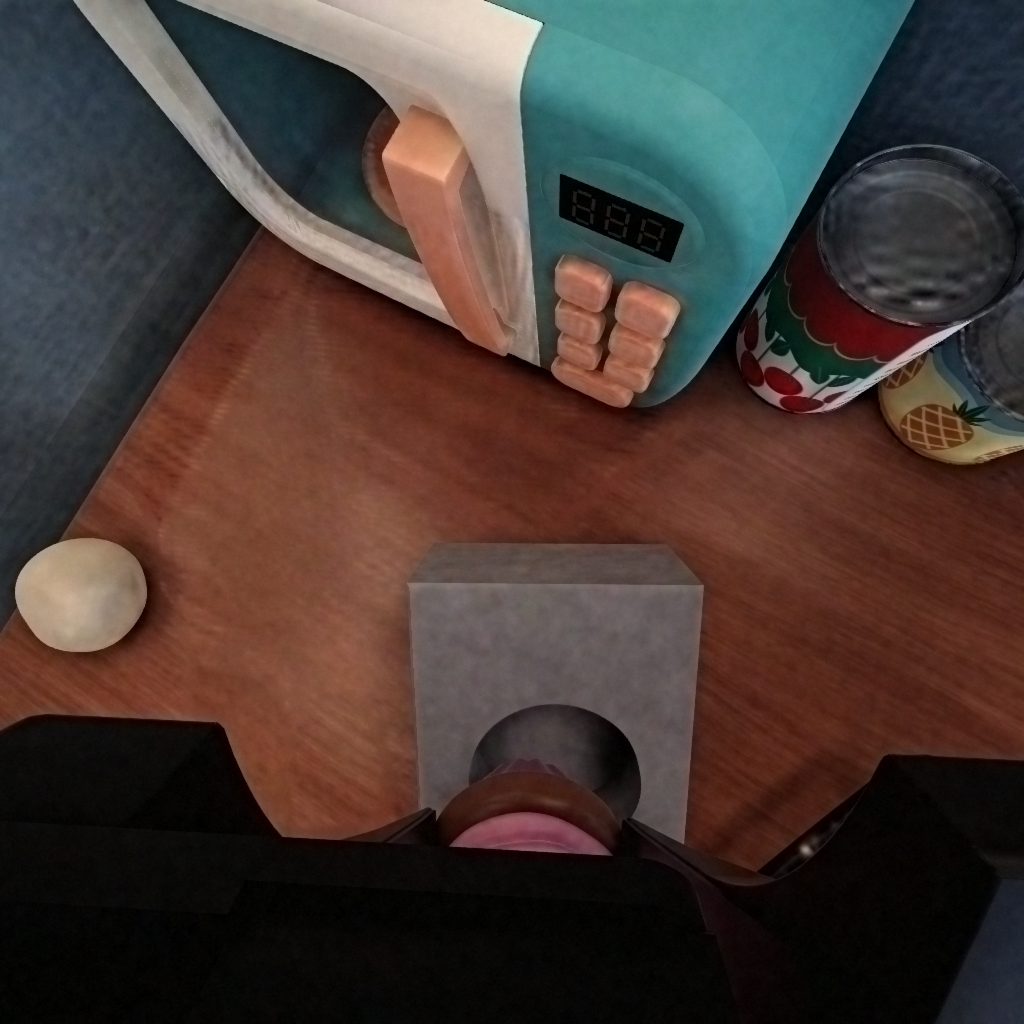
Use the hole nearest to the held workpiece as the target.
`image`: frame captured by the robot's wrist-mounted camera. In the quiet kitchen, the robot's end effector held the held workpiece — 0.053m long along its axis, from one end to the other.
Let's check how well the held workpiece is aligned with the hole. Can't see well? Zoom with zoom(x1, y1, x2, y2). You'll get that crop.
zoom(260, 500, 710, 950)
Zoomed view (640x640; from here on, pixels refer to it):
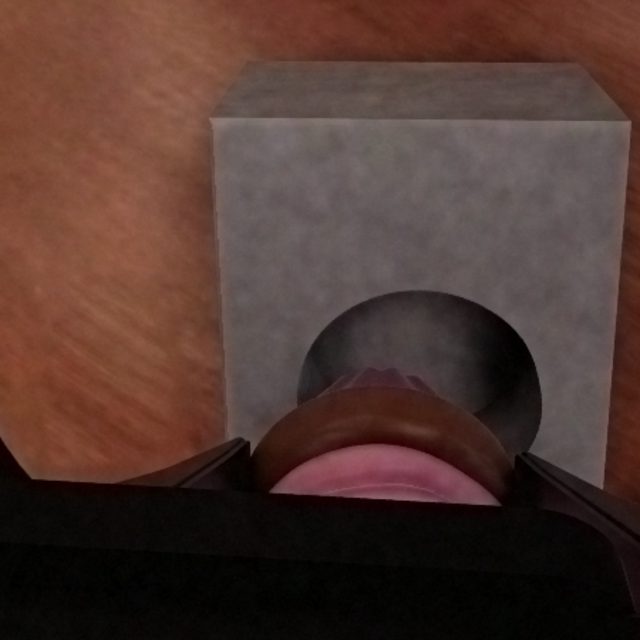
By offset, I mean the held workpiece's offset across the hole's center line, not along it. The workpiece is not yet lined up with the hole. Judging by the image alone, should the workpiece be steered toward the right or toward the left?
Toward the right
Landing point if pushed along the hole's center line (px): (381, 399)
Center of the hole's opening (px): (419, 401)
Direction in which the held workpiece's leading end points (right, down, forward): [0.03, -0.23, 0.97]
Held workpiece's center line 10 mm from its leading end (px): (380, 457)
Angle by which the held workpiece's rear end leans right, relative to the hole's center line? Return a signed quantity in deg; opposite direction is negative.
+1
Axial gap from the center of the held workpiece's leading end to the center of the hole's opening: 5.8 mm
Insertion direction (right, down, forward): [0.04, -0.21, 0.98]
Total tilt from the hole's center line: 1°
